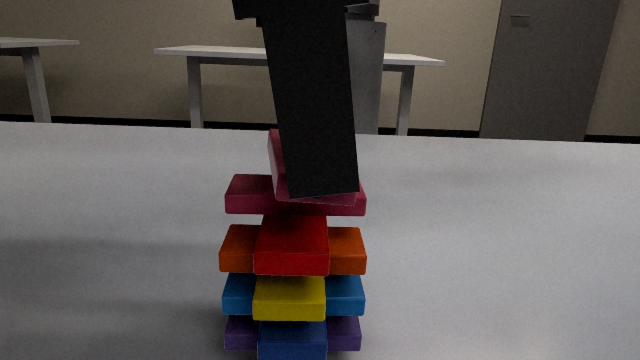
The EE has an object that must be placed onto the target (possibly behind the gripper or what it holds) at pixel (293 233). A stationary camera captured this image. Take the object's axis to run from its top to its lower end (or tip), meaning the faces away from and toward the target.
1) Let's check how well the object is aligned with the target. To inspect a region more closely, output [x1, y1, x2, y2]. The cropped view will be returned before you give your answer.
[220, 130, 380, 290]
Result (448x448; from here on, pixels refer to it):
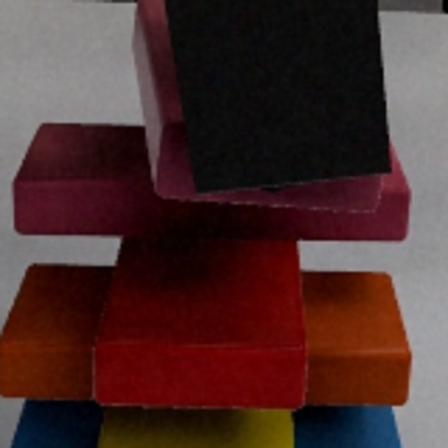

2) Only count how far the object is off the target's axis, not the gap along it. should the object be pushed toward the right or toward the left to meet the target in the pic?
toward the left

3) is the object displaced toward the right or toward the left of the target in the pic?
toward the right

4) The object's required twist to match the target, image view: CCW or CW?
CW

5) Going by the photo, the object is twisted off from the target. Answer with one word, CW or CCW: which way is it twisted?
CCW

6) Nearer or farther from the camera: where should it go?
nearer

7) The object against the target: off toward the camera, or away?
away

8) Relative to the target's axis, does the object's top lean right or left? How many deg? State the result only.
right, 6°

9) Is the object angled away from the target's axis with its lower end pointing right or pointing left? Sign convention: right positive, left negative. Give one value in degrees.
-6

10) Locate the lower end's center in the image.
(236, 120)

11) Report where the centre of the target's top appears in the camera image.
(205, 289)

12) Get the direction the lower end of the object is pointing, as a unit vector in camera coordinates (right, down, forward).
[-0.15, 0.93, 0.34]

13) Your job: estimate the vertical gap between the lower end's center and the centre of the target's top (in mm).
15 mm

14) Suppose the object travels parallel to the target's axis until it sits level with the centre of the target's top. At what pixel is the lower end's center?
(231, 255)

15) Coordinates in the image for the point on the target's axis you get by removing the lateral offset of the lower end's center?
(208, 147)

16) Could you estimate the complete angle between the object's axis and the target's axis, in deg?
6°
